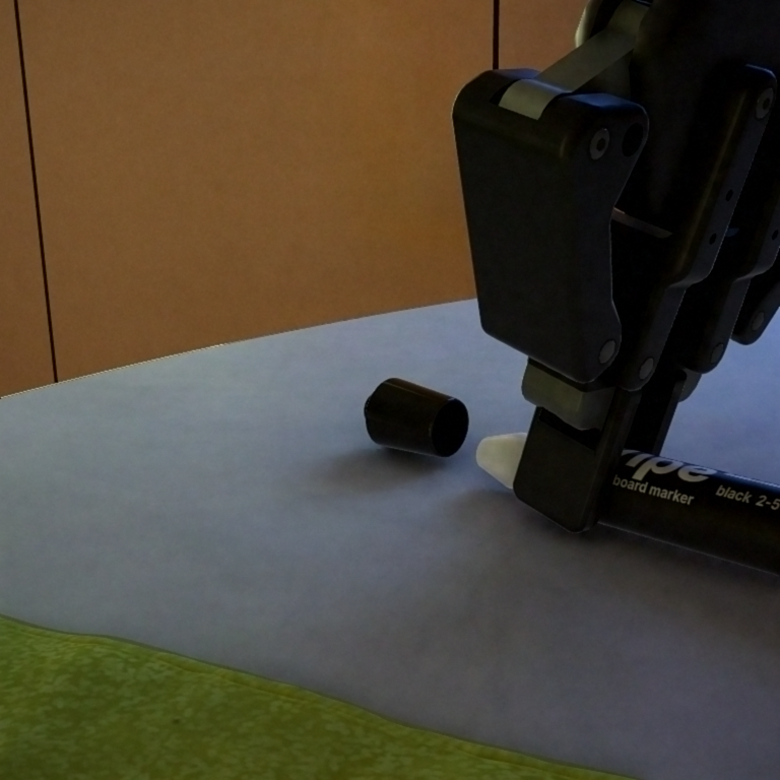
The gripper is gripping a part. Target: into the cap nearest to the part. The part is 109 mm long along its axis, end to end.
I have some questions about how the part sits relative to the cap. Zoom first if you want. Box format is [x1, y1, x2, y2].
[370, 350, 560, 540]
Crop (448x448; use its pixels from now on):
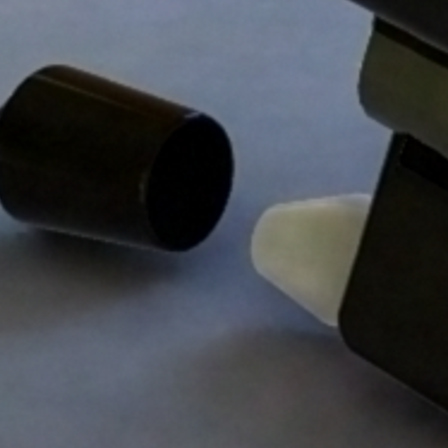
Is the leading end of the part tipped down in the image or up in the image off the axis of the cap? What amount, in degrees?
down, 1°
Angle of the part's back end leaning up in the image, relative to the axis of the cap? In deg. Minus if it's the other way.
+1
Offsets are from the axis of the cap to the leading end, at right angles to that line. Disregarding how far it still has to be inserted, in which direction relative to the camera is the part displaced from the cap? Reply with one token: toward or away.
toward
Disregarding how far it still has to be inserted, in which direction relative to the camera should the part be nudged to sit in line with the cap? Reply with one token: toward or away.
away
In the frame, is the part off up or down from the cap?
down
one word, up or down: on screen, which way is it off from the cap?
down
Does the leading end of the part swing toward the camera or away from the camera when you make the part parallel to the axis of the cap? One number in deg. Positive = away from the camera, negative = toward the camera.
-1
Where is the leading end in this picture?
x=274, y=240
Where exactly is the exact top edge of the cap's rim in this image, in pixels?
x=206, y=121
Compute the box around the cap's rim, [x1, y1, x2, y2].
[147, 121, 230, 246]
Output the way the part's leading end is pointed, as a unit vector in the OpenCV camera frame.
[-0.72, -0.17, 0.67]
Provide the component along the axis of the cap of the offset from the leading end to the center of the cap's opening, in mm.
15.7 mm
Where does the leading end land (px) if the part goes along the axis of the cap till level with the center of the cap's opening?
x=165, y=209
